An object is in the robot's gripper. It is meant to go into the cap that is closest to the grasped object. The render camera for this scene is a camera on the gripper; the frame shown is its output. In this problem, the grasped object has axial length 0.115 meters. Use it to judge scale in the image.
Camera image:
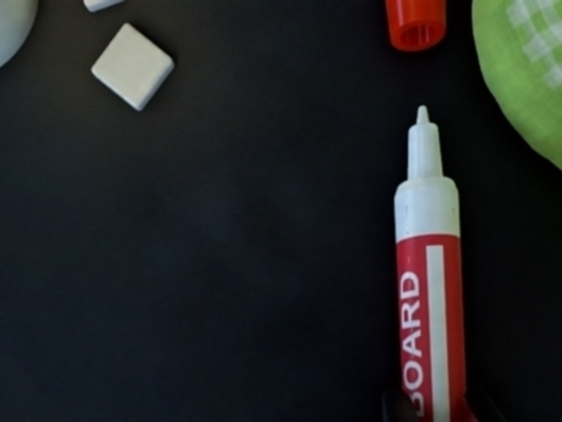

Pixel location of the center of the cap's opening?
[418, 36]
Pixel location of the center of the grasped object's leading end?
[422, 106]
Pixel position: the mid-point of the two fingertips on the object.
[431, 418]
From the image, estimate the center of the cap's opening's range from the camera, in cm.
20.6 cm
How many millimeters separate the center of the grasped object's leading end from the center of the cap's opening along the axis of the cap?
24.2 mm
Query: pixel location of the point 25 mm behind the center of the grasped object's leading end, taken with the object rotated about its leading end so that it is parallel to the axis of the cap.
[428, 196]
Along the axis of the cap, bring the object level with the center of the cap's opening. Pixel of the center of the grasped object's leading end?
[415, 18]
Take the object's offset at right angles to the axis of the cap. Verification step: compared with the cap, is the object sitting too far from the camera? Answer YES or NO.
NO
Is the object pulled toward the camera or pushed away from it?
pulled
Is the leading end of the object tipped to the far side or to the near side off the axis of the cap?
Far side
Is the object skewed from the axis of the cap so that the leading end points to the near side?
No
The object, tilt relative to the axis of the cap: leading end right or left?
Right
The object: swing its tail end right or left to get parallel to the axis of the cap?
Right
